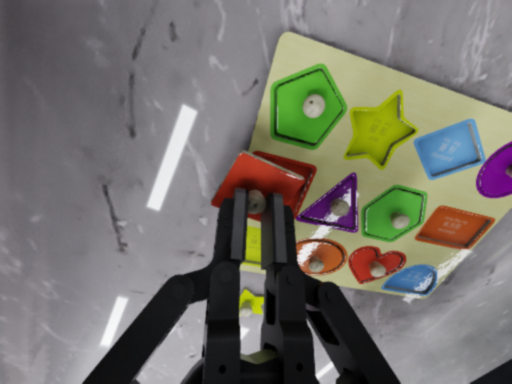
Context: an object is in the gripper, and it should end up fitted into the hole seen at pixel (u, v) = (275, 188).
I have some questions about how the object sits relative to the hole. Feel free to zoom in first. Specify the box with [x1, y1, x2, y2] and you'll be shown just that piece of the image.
[180, 70, 400, 290]
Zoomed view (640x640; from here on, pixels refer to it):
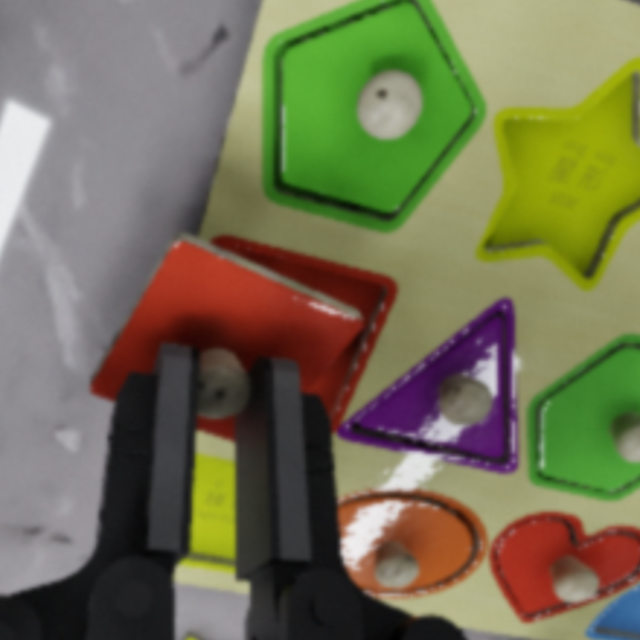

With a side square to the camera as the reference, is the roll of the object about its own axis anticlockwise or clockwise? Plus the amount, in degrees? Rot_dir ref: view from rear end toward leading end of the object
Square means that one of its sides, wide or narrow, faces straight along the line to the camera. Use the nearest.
33.5° clockwise

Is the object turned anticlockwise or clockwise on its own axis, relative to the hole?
clockwise

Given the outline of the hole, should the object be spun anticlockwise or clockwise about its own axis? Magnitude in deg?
12.5° anticlockwise

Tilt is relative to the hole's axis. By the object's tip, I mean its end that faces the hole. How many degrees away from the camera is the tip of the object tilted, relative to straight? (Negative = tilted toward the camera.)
-12.6°

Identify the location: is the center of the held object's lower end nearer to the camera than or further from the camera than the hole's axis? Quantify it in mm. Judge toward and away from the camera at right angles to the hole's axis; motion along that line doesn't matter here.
17 mm nearer

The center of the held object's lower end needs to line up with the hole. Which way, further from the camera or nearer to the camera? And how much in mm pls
17 mm further

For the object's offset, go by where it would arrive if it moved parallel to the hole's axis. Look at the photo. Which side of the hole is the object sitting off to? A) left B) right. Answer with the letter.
A

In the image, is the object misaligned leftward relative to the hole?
Yes

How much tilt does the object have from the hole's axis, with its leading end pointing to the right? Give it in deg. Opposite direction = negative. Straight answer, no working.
2.1
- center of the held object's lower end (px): (221, 348)
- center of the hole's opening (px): (277, 344)
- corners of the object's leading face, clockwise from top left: (176, 227), (363, 311), (255, 439), (87, 382)
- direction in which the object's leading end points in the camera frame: [-0.06, -0.65, 0.76]
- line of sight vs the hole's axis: 28.3°
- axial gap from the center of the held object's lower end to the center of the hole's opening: 28 mm
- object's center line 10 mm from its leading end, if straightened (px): (224, 372)
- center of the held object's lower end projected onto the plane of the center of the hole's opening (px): (215, 294)
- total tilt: 12.7°
